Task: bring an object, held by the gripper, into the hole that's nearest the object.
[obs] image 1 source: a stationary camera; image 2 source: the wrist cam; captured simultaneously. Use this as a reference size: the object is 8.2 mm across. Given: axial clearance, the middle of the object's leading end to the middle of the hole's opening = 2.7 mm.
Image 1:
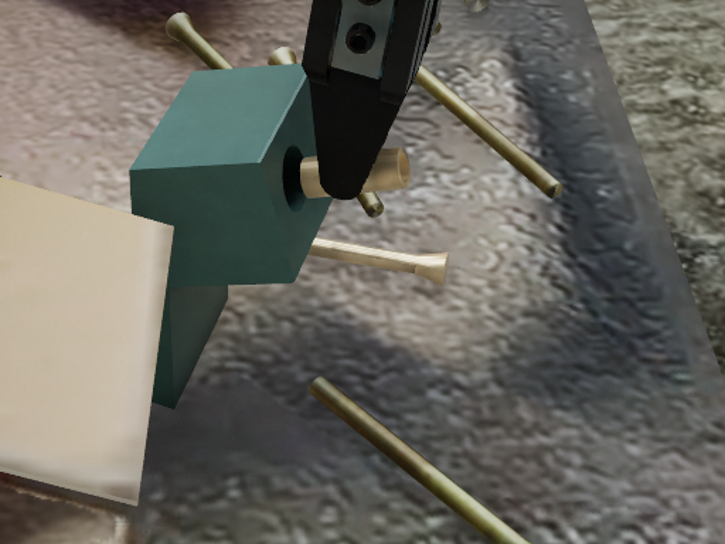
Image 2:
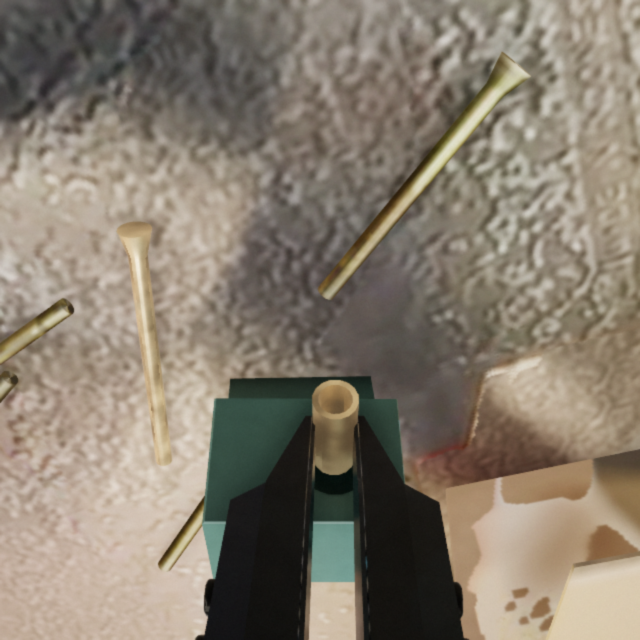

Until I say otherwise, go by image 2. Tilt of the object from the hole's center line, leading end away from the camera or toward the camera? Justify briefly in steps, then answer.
Leading end at (334, 456)
20 mm back along its center line: (335, 401)
If it were straight, that would be at (337, 397)
The difference has a component of 4.1 px toward the camera
At about 4.59 px/mm, that's 4.1 / 4.59 = 0.9 mm
Its rear end leans asin(0.9 / 20) = 3° that way, so its leading end points away from the camera
Answer: Away
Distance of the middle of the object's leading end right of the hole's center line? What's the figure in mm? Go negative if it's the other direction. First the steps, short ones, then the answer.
Leading end at (334, 456), hole at (334, 463)
Gap along the axis ≈ 2.7 mm
Pushed straight in, it lands at (333, 463)
Its miss has a component of 1.1 px left
Scale that way ≈ 4.98 px/mm
Offset = 1.1 / 4.98 = 0.2 mm
Answer: -0.2
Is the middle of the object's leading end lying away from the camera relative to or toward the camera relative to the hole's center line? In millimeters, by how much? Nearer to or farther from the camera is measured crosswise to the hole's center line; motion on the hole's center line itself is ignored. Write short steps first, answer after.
Image 2: leading end at (334, 456), hole at (334, 463)
Image 1: leading end at (307, 177), hole at (294, 178)
Let g be the gap along the axis, d the offset away from image 2's camera, and s the offset to the right in image 2
s ≈ -0.2 mm
In image 2 it looks 1.5 mm out along the axis: 0.51 g + 0.86 d = 1.5
In image 1 it looks 2.6 mm out along the axis: 0.93 g + 0.16 d - 0.32 s = 2.6
Solving: g = 2.7 mm, d = 0.1 mm
Answer: Away, 0.1 mm
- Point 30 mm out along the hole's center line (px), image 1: (435, 171)
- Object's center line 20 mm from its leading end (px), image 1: (400, 168)
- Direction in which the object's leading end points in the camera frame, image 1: [-0.94, 0.08, 0.33]
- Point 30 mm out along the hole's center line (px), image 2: (340, 373)
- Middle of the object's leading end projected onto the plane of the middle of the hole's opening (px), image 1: (295, 178)
